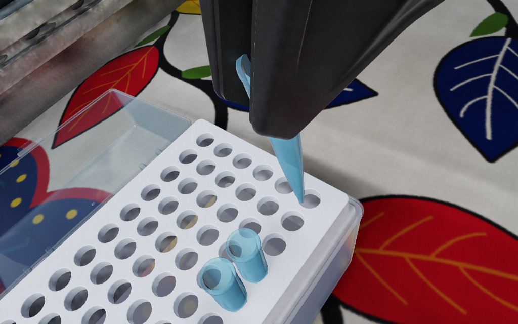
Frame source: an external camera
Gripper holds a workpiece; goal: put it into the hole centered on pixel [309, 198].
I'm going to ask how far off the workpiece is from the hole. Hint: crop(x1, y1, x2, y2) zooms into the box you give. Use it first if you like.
crop(240, 110, 380, 250)
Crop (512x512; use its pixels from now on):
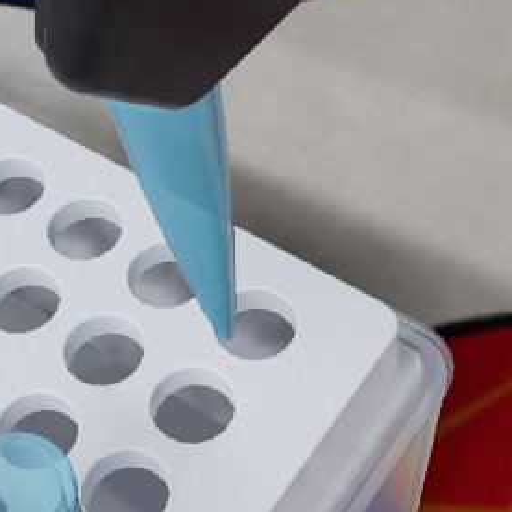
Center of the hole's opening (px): x=255, y=322
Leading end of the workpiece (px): x=226, y=334
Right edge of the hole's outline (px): x=296, y=319
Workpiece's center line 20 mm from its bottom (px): x=205, y=254
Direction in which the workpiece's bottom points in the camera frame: [0.19, 0.42, 0.89]
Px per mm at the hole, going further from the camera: 8.9
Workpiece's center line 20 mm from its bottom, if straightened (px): x=212, y=209
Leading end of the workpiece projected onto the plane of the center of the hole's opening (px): x=227, y=347
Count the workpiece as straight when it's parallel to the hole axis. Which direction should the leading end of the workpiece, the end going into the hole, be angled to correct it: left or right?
left
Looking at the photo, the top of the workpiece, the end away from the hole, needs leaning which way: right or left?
right
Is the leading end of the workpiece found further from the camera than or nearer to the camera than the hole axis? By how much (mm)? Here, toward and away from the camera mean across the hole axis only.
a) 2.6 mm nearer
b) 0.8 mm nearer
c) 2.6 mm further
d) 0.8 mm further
a
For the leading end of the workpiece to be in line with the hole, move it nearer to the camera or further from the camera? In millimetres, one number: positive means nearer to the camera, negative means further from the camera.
-2.6
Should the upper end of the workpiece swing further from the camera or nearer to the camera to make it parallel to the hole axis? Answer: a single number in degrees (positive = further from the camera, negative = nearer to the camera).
+12.0
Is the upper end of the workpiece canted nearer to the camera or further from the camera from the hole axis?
Nearer
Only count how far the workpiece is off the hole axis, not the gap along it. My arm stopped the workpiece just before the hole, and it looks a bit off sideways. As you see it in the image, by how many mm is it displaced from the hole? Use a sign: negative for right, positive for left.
+2.8 mm
